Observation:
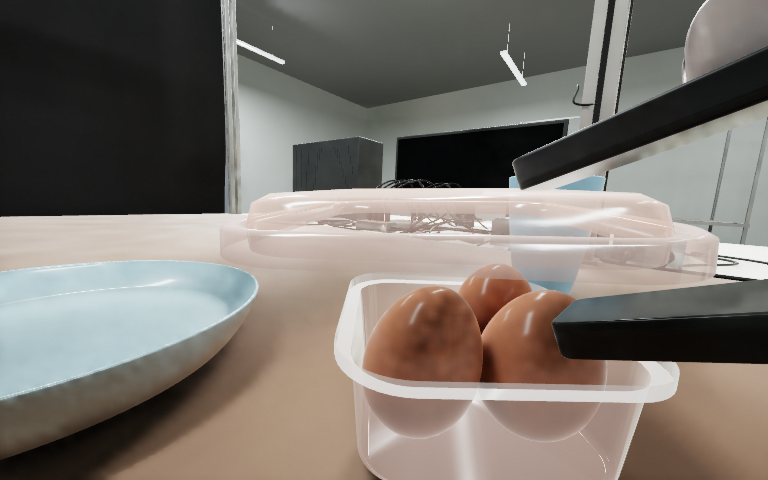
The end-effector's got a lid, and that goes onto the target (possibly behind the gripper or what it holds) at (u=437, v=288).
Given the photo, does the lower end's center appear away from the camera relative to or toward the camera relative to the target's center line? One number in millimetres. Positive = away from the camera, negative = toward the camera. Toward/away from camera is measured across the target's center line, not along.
-3.8
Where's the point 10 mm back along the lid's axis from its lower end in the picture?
(435, 198)
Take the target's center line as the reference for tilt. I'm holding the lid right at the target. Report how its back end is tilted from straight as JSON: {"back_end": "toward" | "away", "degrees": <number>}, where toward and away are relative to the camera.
{"back_end": "toward", "degrees": 3}
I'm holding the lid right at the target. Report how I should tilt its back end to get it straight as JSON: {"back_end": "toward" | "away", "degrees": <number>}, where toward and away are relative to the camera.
{"back_end": "away", "degrees": 3}
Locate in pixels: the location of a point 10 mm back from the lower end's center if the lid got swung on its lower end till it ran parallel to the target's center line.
(436, 198)
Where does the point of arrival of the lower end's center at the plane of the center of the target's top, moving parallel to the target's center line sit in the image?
(430, 291)
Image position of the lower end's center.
(434, 228)
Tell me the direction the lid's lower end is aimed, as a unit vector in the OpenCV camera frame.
[0.01, 0.98, 0.19]
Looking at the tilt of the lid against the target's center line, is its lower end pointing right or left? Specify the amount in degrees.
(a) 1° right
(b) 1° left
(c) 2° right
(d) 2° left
c
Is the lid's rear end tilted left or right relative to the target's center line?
left
